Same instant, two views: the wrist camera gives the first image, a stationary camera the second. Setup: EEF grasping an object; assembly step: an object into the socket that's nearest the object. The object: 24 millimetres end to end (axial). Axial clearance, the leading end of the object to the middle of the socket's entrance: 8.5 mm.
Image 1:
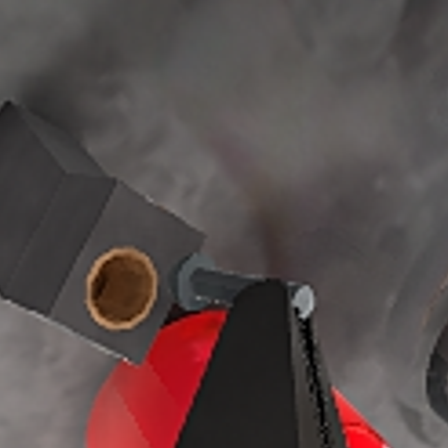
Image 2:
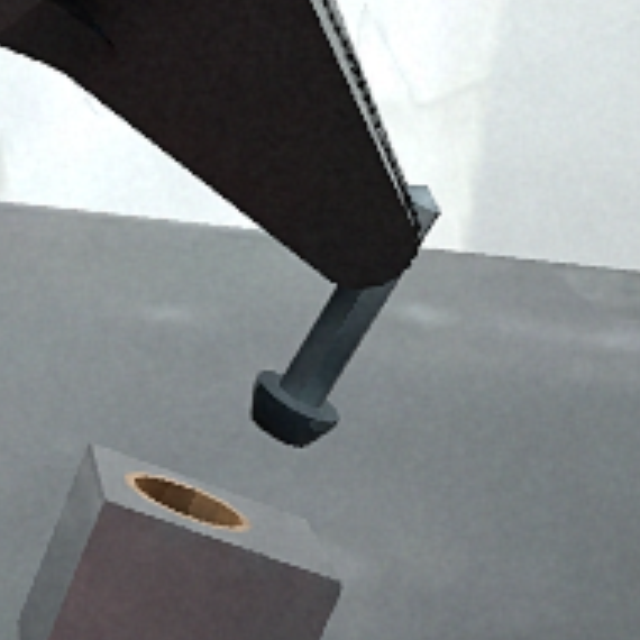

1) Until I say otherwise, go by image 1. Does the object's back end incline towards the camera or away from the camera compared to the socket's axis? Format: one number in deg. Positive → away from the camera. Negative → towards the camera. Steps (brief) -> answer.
Leading end at [178, 278]
20 mm back along its center line: [288, 300]
If it were straight, that would be at [262, 300]
The difference has a component of 26.6 px away from the camera
At about 6.93 px/mm, that's 26.6 / 6.93 = 3.8 mm
Its back end leans asin(3.8 / 20) = 11° that way, so its leading end points towards the camera
Answer: 11
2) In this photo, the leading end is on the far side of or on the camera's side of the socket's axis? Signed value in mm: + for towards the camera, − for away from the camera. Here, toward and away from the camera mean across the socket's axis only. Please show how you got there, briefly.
Image 1: leading end at [178, 278], socket at [122, 288]
Image 2: leading end at [276, 433], socket at [188, 501]
Let g be the gap along the axis, d the offset away from image 1's camera, and s the offset downward in image 1
s ≈ -3.4 mm
In image 1 it looks 6.7 mm out along the axis: 0.46 g + 0.89 d + 0.02 s = 6.7
In image 2 it looks 7.9 mm out along the axis: 0.97 g - 0.22 d - 0.11 s = 7.9
Solving: g = 8.5 mm, d = 3.2 mm
Answer: -3.2
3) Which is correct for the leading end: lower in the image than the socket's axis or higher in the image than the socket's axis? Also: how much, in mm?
Higher, 3.4 mm
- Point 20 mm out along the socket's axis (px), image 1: [195, 311]
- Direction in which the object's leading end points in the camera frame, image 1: [-0.71, -0.15, 0.69]
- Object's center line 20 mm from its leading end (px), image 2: [401, 225]
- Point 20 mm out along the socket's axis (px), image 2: [280, 280]
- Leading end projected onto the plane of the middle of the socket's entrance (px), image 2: [236, 526]
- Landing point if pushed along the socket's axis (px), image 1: [148, 270]
